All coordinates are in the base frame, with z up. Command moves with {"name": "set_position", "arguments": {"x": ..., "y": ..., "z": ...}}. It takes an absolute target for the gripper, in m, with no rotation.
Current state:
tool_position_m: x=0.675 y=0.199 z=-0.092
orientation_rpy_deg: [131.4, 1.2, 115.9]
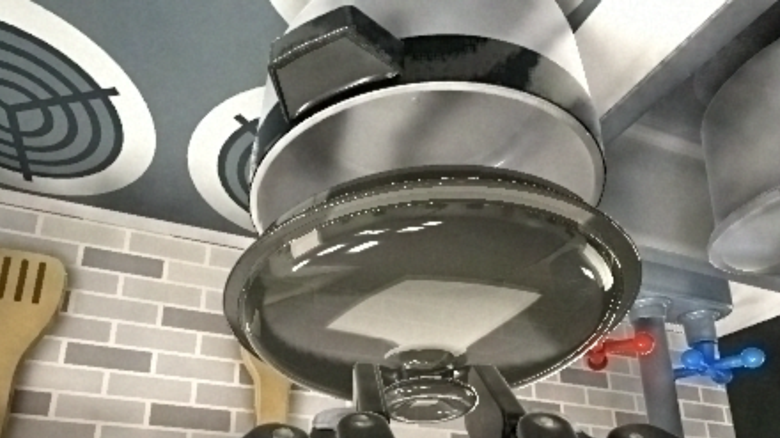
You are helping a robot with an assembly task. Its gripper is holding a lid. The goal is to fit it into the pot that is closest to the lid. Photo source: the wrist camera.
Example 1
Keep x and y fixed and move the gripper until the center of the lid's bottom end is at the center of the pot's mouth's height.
{"name": "set_position", "arguments": {"x": 0.675, "y": 0.199, "z": -0.130}}
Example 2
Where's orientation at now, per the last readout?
[131.4, 1.2, 115.9]
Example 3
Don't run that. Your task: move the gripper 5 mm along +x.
{"name": "set_position", "arguments": {"x": 0.680, "y": 0.199, "z": -0.092}}
